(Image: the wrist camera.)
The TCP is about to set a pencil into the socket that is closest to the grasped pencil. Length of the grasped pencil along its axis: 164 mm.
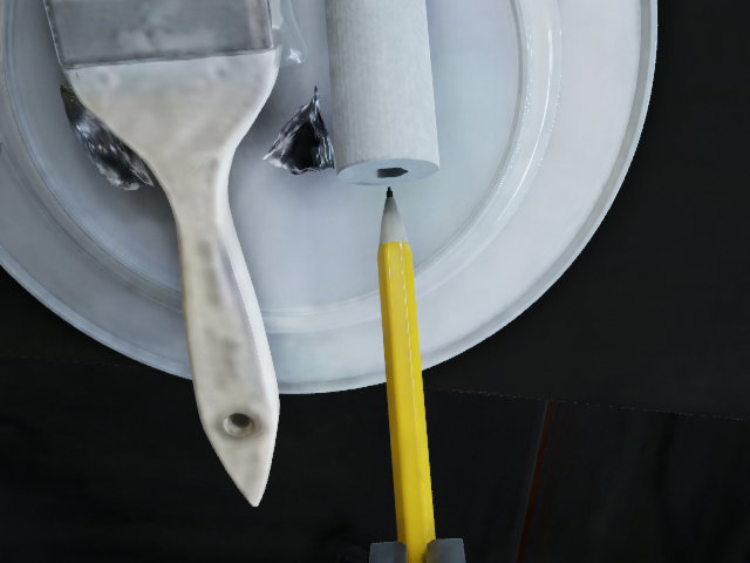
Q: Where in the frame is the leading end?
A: x=389, y=187

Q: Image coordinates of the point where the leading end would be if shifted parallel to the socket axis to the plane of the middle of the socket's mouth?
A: x=388, y=183

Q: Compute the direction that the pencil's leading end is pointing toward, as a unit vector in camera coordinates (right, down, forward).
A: [-0.07, -0.97, 0.23]

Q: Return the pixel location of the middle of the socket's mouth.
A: x=388, y=172

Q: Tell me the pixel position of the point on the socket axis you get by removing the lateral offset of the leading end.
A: x=388, y=176

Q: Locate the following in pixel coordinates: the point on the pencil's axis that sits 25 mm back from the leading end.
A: x=397, y=298

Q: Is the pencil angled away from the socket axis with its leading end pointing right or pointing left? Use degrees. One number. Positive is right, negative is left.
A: 0

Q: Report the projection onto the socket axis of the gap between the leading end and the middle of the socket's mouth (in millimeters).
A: 0.7

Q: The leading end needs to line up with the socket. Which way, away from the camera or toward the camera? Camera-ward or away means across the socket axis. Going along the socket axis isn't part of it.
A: Toward

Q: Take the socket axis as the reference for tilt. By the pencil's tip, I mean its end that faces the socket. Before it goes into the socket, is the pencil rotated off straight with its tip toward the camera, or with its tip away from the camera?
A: It's rotated with its tip away from the camera.

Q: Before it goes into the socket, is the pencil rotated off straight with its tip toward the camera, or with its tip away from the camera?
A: It's rotated with its tip away from the camera.

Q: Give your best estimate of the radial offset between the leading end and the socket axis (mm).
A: 9.5
